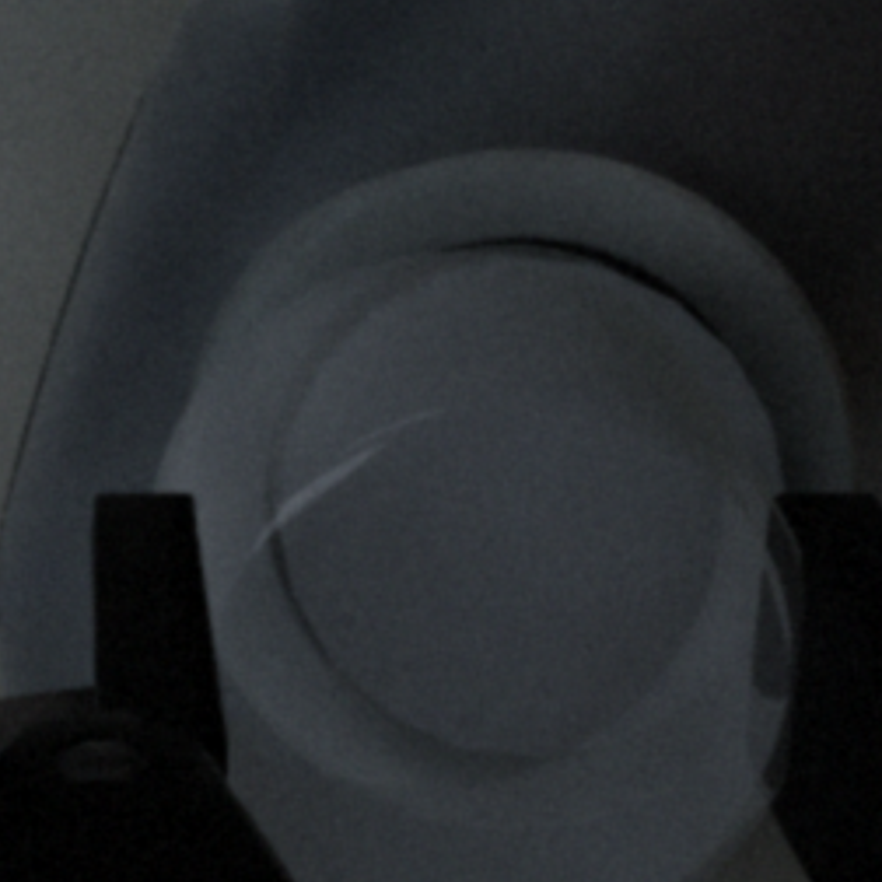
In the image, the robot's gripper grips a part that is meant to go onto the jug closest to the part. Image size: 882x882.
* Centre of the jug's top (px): (530, 509)
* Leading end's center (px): (441, 536)
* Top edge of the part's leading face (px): (457, 249)
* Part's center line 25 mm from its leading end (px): (496, 686)
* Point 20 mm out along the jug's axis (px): (553, 543)
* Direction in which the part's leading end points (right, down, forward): [-0.02, -0.34, 0.94]
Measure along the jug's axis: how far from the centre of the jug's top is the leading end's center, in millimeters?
Hard to tell when looking along the axis: roughly 0 to 14 mm. A look from the side would help.
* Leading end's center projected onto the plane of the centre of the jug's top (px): (436, 522)
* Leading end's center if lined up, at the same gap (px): (539, 522)
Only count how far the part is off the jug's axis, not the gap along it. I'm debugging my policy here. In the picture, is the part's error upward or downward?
Downward
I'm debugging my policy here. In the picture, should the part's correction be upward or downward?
Upward
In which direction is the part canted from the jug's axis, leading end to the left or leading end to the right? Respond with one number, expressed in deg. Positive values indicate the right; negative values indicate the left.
-6
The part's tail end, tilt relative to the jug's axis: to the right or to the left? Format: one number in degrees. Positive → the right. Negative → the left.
6
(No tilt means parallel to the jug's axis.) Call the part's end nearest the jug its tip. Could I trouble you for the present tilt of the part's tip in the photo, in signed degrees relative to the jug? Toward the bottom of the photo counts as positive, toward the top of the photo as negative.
-16°
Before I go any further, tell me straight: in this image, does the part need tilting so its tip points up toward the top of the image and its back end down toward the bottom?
No
